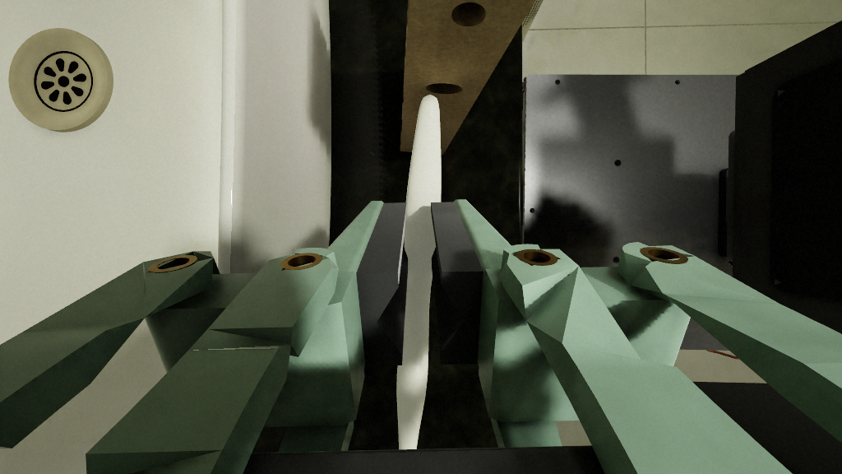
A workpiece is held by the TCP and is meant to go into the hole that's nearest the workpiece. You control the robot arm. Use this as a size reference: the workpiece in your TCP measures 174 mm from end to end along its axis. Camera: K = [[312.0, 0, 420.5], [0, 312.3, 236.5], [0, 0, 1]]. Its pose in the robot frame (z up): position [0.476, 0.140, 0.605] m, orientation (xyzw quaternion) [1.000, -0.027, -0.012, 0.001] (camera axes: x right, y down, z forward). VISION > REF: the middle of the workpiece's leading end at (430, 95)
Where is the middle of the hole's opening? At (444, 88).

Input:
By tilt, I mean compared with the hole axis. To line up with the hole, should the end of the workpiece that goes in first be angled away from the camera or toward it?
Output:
toward
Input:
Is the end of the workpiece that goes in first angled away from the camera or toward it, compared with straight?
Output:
away
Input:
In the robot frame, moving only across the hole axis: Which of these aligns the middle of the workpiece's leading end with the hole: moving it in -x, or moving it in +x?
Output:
+x
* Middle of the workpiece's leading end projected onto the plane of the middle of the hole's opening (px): (430, 88)
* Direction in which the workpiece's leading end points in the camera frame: [0.06, -0.98, 0.19]
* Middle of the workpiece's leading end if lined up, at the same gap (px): (443, 96)
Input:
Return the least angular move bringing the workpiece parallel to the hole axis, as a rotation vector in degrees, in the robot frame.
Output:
[11, -1, 0]
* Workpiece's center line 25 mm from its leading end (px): (426, 156)
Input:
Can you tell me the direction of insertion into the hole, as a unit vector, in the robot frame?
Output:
[0.12, 0.99, 0.00]
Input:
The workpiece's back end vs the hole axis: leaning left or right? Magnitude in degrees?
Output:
0.4 deg right
